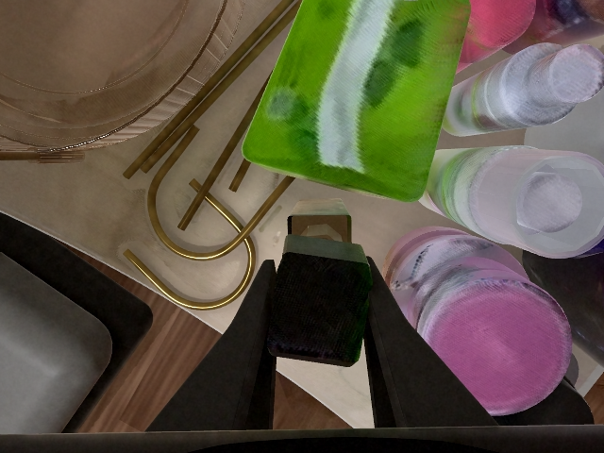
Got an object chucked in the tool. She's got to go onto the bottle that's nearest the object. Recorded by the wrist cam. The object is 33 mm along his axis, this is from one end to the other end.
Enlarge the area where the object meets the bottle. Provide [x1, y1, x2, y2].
[240, 160, 420, 340]
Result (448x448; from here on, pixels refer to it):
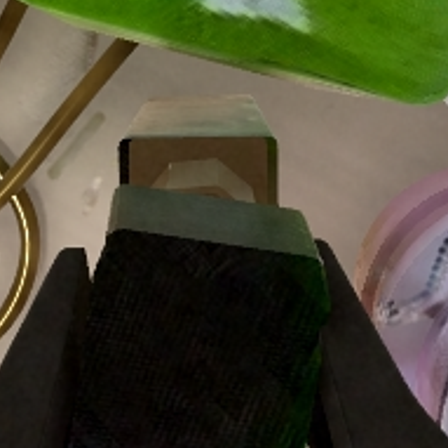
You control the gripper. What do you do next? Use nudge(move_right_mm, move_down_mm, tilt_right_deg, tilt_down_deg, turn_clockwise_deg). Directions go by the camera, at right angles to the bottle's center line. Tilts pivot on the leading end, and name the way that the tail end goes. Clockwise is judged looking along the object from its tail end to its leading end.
nudge(0.2, 0.3, -1, 1, 0)
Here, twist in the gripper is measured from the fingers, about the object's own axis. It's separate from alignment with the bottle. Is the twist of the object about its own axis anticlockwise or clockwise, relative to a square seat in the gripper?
Clockwise
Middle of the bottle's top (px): (197, 249)
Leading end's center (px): (194, 302)
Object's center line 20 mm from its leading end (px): (195, 346)
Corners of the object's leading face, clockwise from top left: (114, 182), (308, 210), (272, 420), (84, 392)
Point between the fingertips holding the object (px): (194, 269)
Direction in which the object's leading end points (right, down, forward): [0.03, -0.15, 0.99]
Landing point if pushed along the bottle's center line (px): (196, 247)
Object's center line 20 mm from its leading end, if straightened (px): (193, 347)
